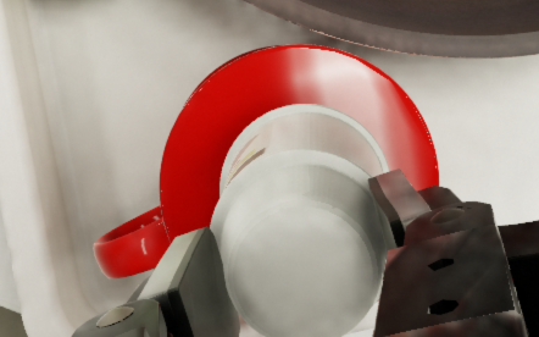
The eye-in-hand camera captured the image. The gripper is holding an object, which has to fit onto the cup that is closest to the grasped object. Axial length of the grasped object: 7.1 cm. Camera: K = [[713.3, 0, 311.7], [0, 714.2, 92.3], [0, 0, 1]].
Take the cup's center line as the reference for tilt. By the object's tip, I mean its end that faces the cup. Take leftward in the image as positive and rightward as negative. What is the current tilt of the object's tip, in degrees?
-5.5°
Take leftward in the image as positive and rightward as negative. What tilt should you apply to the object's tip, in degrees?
5.5°
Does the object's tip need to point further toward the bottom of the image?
Yes
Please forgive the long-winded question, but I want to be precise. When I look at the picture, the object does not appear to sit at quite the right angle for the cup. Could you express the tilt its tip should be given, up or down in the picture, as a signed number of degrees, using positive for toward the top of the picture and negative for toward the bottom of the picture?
-5.8°
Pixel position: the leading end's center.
(305, 188)
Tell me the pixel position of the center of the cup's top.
(302, 185)
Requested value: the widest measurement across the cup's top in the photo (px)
285 px
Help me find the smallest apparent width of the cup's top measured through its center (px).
279 px
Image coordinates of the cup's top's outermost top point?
(302, 43)
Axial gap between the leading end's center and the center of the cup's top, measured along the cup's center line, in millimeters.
Unclear from nearly end-on: probably 0 to 17 mm. A look from the side would settle it.
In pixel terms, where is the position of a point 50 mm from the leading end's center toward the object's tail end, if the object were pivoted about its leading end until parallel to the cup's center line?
(327, 217)
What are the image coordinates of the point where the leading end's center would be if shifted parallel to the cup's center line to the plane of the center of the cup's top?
(303, 184)
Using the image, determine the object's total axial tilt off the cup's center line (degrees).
8.0°
